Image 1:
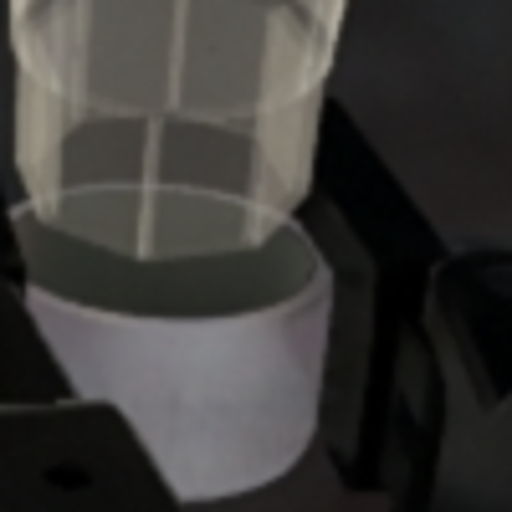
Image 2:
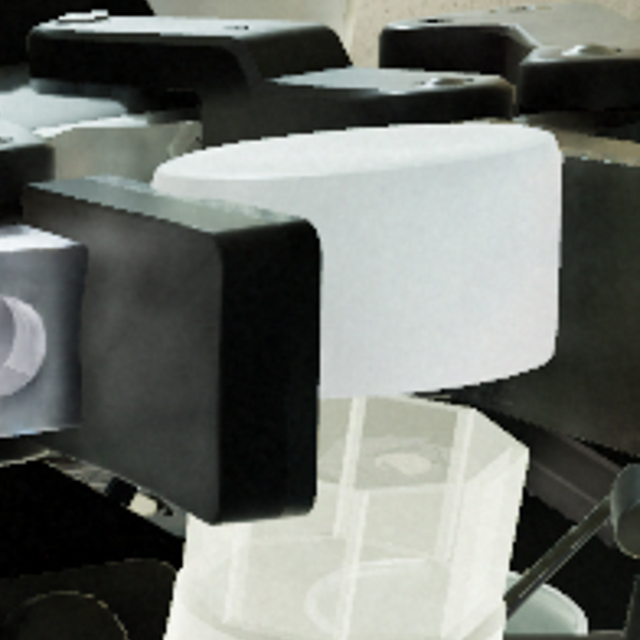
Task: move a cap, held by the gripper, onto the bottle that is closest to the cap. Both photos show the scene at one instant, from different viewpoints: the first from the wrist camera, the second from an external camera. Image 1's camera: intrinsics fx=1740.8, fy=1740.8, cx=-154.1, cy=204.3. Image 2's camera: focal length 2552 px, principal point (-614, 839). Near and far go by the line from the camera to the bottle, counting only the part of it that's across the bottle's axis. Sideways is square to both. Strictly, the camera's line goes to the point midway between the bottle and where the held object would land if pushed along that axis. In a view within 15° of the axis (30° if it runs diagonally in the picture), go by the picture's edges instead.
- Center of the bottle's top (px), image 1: (159, 178)
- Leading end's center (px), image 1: (156, 249)
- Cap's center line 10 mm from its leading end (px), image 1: (148, 349)
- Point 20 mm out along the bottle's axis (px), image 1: (144, 355)
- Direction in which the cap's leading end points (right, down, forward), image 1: [0.00, -0.92, -0.40]
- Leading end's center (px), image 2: (349, 362)
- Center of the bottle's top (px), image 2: (361, 439)
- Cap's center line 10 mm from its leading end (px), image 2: (349, 236)
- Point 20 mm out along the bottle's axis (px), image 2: (397, 193)
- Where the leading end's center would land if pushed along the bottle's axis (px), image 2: (339, 427)
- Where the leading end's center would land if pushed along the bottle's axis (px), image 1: (161, 196)
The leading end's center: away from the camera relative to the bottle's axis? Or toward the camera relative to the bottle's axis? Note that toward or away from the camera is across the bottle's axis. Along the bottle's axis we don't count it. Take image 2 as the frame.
Away
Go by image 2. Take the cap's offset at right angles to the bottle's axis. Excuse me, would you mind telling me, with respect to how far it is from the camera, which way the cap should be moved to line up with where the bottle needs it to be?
Nearer the camera
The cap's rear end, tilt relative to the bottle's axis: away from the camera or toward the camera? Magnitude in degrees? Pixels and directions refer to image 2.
8° away
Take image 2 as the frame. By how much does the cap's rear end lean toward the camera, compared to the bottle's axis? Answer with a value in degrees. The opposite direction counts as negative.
-8
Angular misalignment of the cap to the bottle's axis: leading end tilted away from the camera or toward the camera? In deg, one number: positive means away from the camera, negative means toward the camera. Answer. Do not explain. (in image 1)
+11
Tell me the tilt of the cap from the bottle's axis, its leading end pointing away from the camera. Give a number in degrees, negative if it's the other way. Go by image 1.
+11
